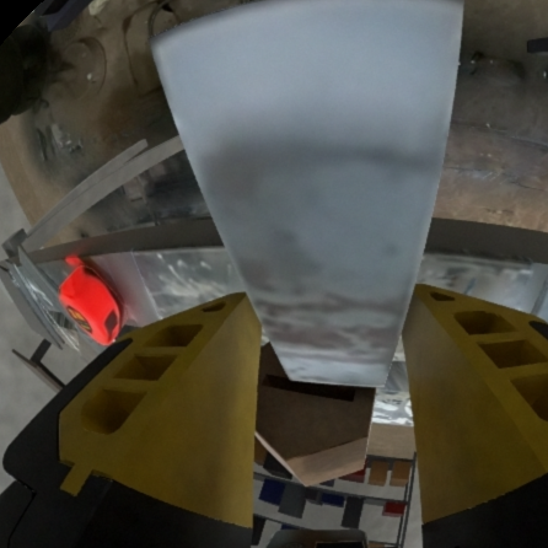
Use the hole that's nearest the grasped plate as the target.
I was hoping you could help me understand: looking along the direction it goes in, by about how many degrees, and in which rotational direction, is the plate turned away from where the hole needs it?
5.9° counterclockwise

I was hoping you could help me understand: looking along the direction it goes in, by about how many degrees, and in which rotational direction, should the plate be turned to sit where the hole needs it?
5.9° clockwise

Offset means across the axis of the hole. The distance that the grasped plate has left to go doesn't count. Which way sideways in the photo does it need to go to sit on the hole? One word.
left

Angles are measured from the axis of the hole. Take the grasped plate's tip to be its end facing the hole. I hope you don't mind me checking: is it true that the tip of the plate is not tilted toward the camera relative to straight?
Yes

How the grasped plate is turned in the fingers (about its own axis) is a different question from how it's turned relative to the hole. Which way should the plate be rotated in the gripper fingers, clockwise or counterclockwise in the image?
Counterclockwise

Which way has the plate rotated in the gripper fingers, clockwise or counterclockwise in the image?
Clockwise
